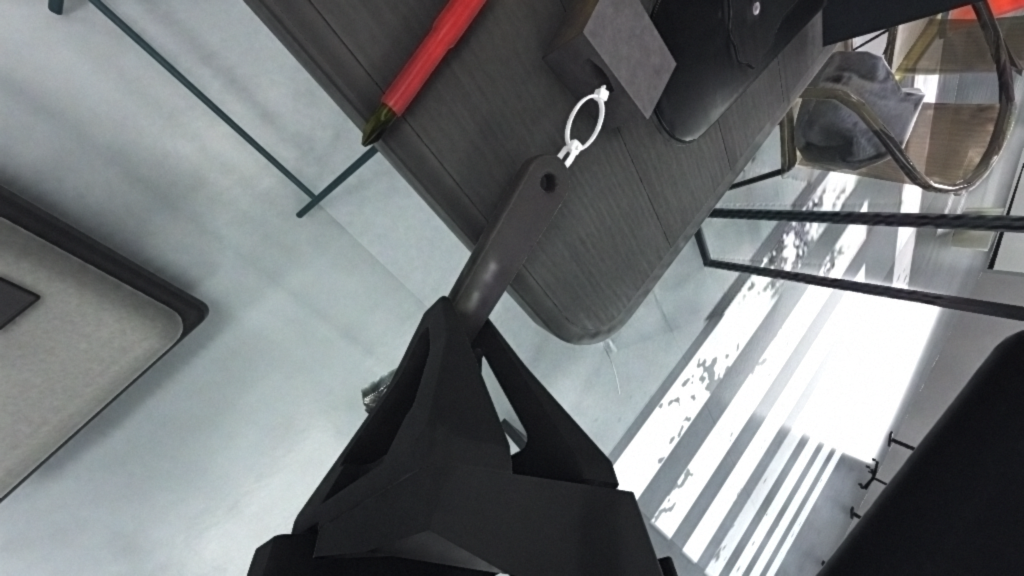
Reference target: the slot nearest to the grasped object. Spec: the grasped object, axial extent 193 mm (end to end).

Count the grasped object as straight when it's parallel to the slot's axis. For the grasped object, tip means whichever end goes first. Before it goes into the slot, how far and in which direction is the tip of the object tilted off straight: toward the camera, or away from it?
5.1° toward the camera
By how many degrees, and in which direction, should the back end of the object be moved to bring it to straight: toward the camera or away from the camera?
5.1°, toward the camera
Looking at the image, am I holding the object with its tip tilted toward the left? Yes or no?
No
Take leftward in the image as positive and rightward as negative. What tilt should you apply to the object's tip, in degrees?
3.4°
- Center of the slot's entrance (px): (598, 76)
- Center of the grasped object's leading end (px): (605, 87)
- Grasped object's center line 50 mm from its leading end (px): (543, 192)
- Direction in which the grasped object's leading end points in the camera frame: [0.51, -0.86, -0.05]
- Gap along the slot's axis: 2.8 mm
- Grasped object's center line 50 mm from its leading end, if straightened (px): (551, 193)
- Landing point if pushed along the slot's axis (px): (608, 81)
